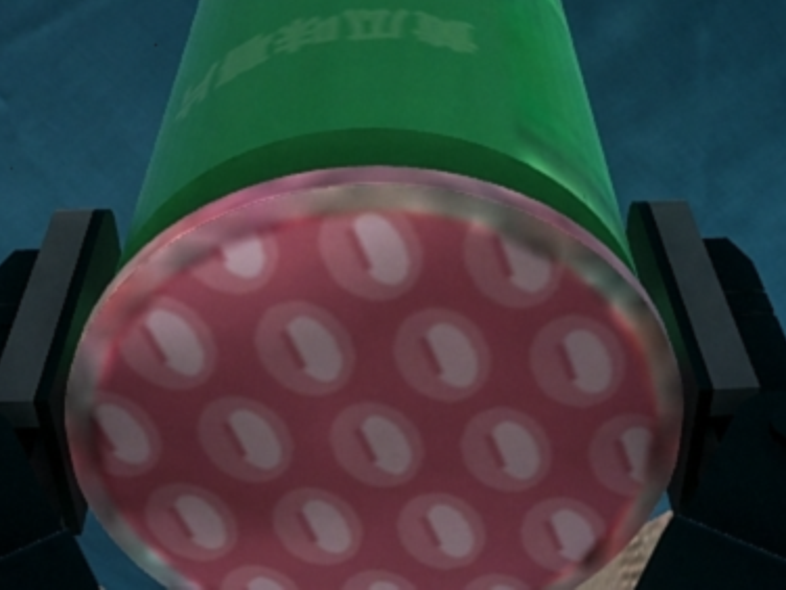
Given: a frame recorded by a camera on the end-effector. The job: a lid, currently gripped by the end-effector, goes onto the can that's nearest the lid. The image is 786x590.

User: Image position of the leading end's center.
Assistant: [376, 422]
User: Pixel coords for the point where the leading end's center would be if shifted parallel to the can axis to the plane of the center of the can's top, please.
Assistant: [379, 339]
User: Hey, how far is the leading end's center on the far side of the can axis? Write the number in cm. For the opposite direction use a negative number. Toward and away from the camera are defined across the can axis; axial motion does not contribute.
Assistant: -0.29
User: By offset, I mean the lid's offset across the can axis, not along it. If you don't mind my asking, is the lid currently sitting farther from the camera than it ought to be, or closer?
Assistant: closer
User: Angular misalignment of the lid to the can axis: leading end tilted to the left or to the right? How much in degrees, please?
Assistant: left, 1.3 deg
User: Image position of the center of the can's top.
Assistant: [377, 356]
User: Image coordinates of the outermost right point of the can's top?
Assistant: [646, 364]
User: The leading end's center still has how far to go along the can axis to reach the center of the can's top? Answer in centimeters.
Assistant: 1.44 cm
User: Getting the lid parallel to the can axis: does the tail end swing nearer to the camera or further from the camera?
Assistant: further
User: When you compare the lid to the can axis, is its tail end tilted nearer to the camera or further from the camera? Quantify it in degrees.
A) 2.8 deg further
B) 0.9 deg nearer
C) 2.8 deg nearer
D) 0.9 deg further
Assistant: C
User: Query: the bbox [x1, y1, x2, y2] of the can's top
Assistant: [108, 127, 646, 534]
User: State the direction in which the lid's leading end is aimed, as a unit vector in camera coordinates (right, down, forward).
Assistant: [-0.03, -0.53, 0.85]
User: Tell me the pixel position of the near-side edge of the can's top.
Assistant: [385, 126]
